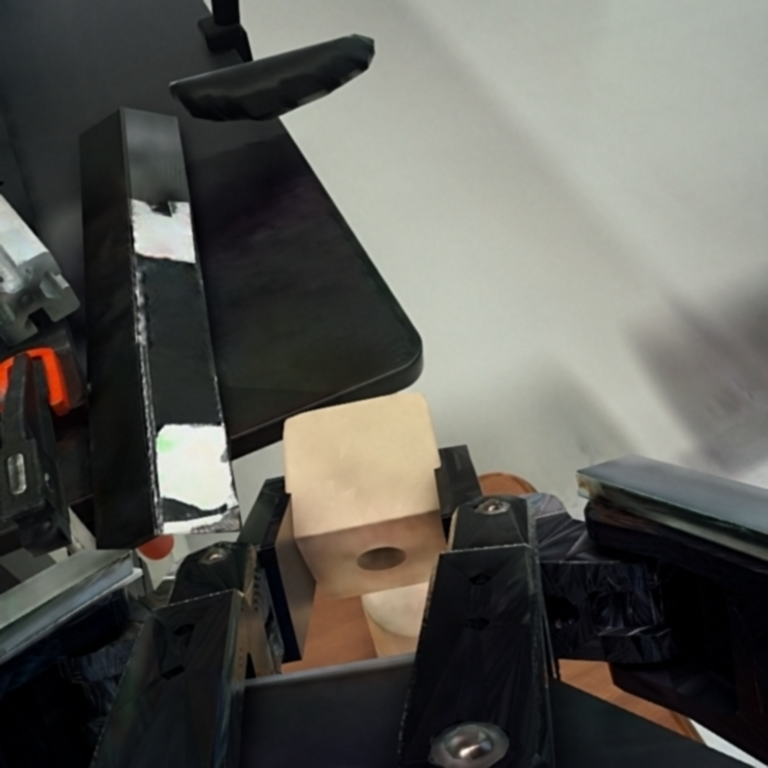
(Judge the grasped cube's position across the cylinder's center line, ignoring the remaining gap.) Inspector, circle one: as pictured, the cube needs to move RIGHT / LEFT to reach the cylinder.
Right

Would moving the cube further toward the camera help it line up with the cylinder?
No

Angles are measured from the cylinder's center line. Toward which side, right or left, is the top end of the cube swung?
left
